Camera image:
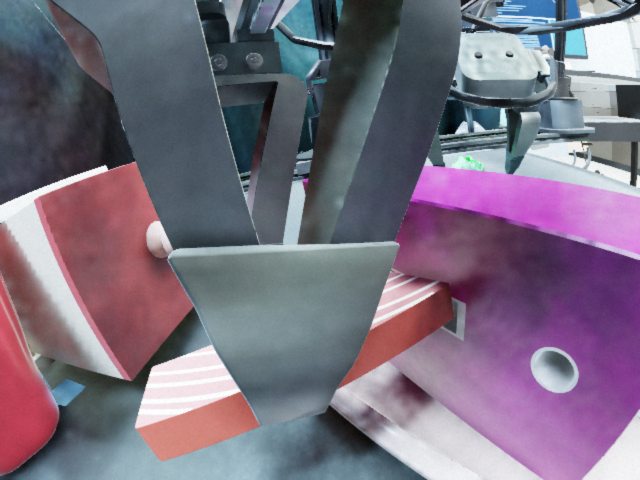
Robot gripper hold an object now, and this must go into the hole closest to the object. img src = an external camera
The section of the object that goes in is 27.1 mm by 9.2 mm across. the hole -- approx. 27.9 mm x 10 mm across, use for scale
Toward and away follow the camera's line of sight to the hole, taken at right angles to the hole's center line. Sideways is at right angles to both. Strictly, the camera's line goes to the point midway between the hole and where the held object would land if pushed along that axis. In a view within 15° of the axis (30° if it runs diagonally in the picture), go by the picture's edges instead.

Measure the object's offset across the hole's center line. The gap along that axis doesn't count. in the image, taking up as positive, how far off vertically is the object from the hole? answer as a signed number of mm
+2 mm
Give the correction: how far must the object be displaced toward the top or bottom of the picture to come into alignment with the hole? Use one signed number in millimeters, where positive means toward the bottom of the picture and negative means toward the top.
+2 mm
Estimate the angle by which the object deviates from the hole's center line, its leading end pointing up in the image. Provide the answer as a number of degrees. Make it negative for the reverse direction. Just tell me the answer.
-1.3
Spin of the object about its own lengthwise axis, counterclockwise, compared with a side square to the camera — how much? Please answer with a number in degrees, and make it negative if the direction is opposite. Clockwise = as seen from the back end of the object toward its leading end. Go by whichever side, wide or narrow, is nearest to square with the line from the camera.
-27.9
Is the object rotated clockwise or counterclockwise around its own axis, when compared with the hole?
Counterclockwise
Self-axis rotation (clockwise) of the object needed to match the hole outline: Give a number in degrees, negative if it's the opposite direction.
12.8
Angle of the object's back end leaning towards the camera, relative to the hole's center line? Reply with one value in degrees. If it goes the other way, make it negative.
-0.6
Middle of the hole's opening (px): (418, 298)
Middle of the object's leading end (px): (417, 290)
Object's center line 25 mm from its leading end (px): (339, 332)
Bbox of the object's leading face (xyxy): [385, 269, 456, 316]
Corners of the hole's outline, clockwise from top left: (385, 267), (457, 302), (456, 334), (389, 295)
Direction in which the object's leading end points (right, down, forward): [0.88, -0.33, 0.35]
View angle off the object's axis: 56.7°
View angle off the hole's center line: 56.5°
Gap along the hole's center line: 0 mm
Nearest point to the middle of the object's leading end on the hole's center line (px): (418, 298)
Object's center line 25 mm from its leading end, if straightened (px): (340, 334)
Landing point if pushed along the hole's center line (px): (417, 290)
